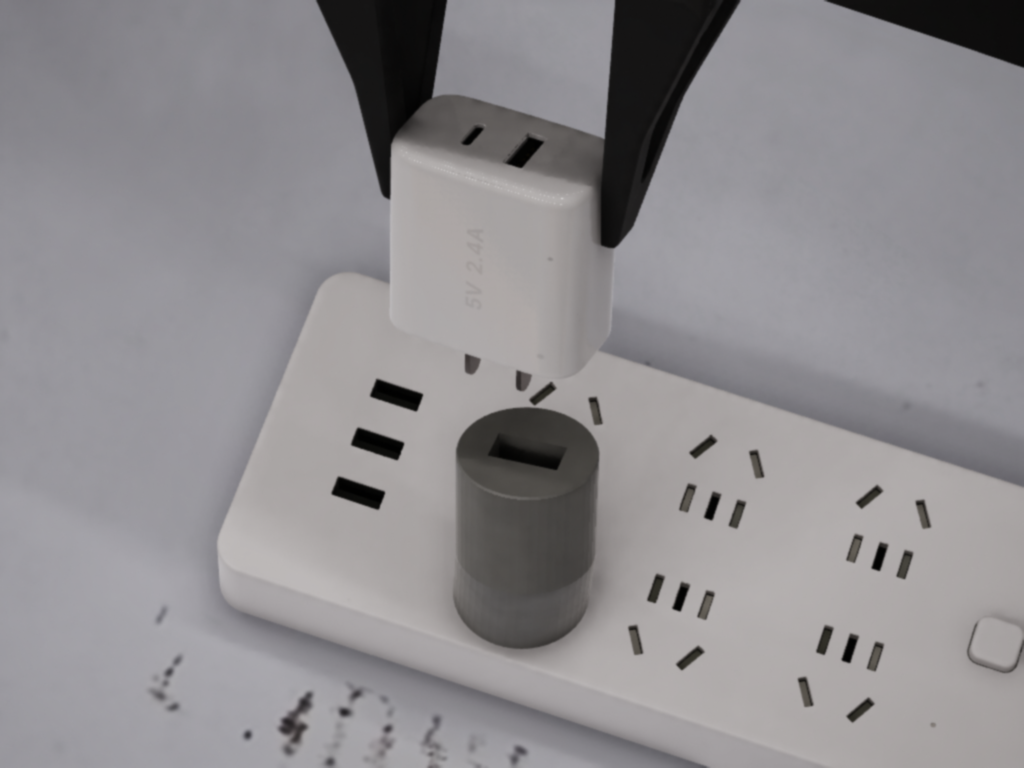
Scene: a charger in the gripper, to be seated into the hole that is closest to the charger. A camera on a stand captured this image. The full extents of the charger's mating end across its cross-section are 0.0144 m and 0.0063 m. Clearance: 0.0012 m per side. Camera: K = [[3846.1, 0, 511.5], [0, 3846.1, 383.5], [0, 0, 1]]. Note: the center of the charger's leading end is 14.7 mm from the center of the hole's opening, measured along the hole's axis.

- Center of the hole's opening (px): [527, 451]
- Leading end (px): [498, 380]
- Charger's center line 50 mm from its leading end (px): [503, 204]
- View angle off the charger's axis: 51 degrees
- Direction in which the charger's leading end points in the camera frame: [-0.02, 0.78, 0.62]
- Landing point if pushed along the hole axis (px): [497, 429]
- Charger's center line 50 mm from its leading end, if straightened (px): [500, 203]

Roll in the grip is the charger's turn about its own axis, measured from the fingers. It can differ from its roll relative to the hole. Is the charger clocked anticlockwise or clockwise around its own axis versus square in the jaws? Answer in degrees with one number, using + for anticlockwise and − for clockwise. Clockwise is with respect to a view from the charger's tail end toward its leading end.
-8

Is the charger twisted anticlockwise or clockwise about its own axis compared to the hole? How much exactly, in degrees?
Clockwise, 9 degrees

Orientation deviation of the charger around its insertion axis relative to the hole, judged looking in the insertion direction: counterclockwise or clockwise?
clockwise

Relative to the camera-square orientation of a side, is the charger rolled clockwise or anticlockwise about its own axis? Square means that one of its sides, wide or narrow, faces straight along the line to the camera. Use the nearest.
Clockwise

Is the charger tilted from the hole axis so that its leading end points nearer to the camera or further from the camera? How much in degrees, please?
0 degrees

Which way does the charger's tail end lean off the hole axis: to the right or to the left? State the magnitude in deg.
Right, 1 degree

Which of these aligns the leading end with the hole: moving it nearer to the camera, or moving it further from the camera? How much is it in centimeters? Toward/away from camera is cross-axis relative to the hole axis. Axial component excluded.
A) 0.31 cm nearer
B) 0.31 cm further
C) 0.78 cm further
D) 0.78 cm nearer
D

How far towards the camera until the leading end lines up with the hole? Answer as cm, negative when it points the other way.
0.78
